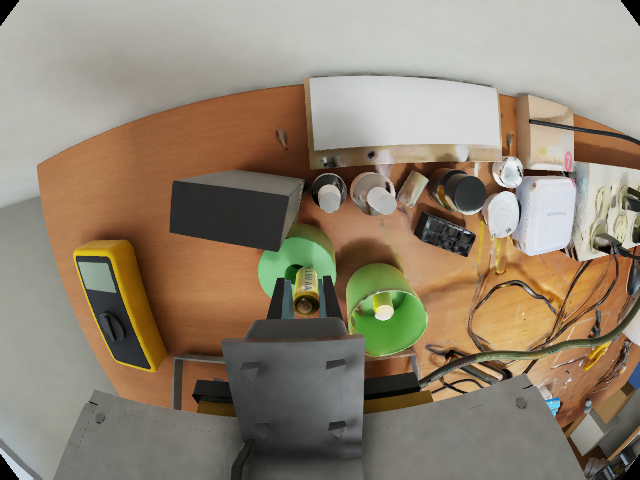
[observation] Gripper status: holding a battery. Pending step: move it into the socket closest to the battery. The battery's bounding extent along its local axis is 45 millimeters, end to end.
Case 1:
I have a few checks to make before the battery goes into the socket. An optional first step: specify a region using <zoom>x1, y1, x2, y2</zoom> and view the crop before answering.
<zoom>260, 250, 360, 350</zoom>
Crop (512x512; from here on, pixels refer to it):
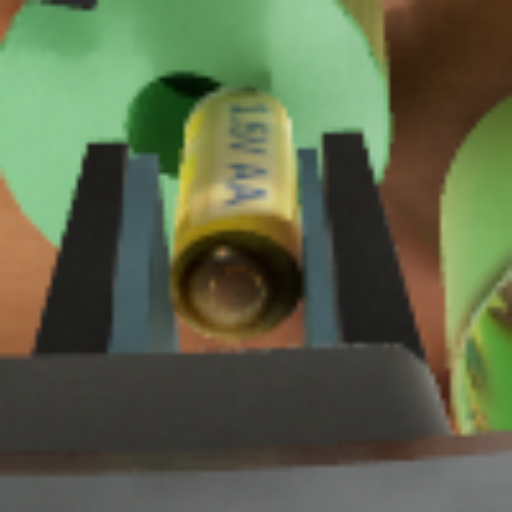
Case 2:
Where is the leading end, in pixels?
[238, 133]
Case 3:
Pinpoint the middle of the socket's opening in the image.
[186, 129]
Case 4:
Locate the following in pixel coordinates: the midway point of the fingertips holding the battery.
[232, 257]
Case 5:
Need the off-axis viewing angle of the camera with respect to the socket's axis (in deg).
26°
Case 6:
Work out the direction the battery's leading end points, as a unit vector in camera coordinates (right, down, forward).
[-0.04, -0.24, 0.97]
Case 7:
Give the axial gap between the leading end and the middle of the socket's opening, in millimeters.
3.8 mm
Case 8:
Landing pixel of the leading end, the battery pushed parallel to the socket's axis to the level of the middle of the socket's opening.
[240, 121]
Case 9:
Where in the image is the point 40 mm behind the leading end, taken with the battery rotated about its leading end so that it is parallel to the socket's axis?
[212, 292]
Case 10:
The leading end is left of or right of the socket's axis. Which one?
Right
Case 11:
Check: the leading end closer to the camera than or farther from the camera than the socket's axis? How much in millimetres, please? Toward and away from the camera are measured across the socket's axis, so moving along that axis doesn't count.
Closer, 3.0 mm
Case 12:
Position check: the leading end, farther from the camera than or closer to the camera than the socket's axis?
Closer
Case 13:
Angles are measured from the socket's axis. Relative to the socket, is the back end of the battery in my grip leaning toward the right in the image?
Yes
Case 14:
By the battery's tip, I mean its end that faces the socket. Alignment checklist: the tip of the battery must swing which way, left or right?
right
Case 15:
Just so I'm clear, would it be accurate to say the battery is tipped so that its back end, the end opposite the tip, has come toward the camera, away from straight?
Yes
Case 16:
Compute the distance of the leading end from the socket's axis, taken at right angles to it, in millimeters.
7.7 mm
